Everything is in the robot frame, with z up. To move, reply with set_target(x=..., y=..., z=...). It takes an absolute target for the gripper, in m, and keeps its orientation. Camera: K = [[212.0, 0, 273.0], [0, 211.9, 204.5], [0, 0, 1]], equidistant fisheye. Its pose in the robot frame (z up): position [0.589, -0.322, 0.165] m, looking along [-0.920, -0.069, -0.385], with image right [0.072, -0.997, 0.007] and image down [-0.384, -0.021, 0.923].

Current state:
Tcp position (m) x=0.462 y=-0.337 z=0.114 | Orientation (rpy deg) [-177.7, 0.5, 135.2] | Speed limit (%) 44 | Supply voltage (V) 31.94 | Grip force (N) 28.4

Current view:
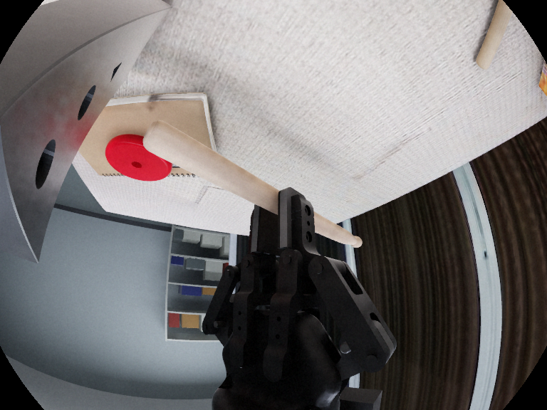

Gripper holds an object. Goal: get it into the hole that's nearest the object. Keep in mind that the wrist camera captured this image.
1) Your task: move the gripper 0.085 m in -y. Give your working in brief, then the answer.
Now at x=0.462 y=-0.337 z=0.114
Move by x=0.000 y=-0.085 z=0.000
x: 0.462 + 0.000 = 0.462
y: -0.337 - 0.085 = -0.422
z: 0.114 + 0.000 = 0.114
Answer: set_target(x=0.462, y=-0.422, z=0.114)
